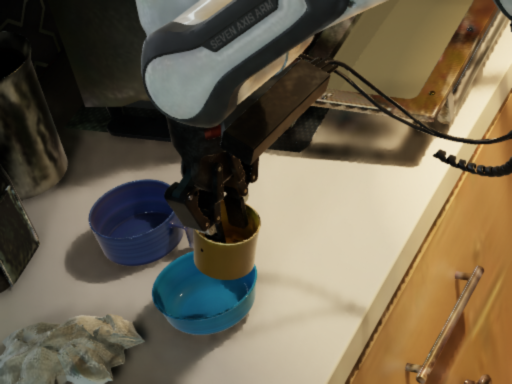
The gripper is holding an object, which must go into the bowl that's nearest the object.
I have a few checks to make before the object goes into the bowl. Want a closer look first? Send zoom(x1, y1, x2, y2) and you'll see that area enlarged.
zoom(110, 84, 410, 384)
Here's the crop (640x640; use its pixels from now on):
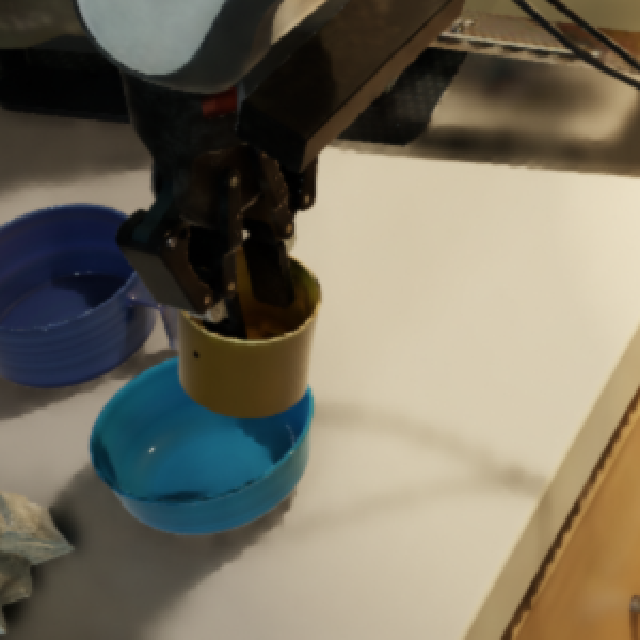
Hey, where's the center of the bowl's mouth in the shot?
(200, 423)
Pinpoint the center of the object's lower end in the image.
(243, 374)
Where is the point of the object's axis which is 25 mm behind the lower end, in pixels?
(245, 338)
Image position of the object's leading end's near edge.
(256, 420)
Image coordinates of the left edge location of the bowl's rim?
(94, 456)
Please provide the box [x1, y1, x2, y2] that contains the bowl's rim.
[93, 349, 308, 499]
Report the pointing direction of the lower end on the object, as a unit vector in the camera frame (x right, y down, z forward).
[-0.04, 0.75, 0.66]
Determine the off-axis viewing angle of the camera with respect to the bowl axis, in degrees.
51 deg
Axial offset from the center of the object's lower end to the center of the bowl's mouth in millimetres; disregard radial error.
41 mm
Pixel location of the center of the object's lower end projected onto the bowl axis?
(181, 362)
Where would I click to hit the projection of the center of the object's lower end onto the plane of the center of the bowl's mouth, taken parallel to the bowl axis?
(262, 435)
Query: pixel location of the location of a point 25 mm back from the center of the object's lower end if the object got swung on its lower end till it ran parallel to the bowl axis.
(232, 337)
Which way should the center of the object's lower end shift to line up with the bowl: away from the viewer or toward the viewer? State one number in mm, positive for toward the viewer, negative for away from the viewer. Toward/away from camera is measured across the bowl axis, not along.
-24
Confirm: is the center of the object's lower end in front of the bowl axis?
yes
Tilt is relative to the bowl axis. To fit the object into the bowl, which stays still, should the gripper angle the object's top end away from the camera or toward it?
Angle the top end 7 degrees away from the camera.
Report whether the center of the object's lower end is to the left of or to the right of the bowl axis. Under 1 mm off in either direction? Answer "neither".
right
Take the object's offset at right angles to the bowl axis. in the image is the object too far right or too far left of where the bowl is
too far right
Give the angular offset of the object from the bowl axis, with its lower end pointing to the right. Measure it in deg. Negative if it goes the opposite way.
-14
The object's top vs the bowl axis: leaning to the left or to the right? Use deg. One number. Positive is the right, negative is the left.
14
